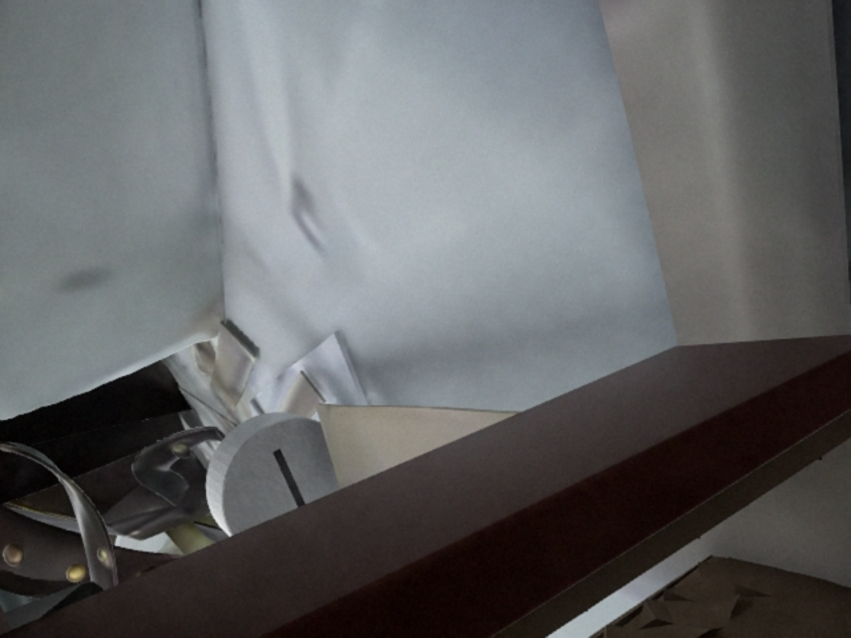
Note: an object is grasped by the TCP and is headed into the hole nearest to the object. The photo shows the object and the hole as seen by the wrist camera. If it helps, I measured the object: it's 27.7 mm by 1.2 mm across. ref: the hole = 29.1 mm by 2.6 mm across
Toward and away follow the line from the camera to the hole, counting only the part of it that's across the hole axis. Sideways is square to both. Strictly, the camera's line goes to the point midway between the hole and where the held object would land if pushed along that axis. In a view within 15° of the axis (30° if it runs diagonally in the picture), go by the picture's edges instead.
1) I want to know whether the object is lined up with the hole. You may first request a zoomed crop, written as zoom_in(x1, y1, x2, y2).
zoom_in(170, 310, 490, 630)
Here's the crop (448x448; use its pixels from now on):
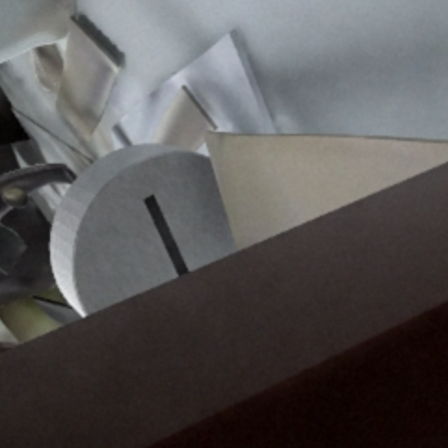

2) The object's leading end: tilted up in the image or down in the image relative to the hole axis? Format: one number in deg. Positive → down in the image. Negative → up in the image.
1

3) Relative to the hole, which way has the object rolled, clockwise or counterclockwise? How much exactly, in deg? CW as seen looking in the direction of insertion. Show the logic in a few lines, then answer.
Across its leading end, its midline runs from (203, 131) to (239, 248)
Matched to the hole, that would run from (195, 135) to (247, 244)
So it's rolled about 9° clockwise
=> Clockwise, 9°

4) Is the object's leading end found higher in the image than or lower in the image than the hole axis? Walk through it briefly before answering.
Leading end at (221, 189), hole at (173, 252)
Gap along the axis ≈ 10.4 mm
Pushed straight in, it lands at (204, 183)
Its miss has a component of 74.9 px up in the image
Scale that way ≈ 4.48 px/mm
Offset = 74.9 / 4.48 = 16.7 mm
=> Higher

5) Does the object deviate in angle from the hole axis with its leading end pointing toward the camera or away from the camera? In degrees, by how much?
Away, 9°

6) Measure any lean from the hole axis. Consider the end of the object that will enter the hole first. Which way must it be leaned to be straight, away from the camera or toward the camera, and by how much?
Toward the camera, 9°
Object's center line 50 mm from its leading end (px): (296, 204)
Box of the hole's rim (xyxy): [143, 193, 203, 309]
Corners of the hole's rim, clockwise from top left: (143, 199), (153, 193), (203, 303), (193, 309)
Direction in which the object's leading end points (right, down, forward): [-0.40, 0.12, 0.91]
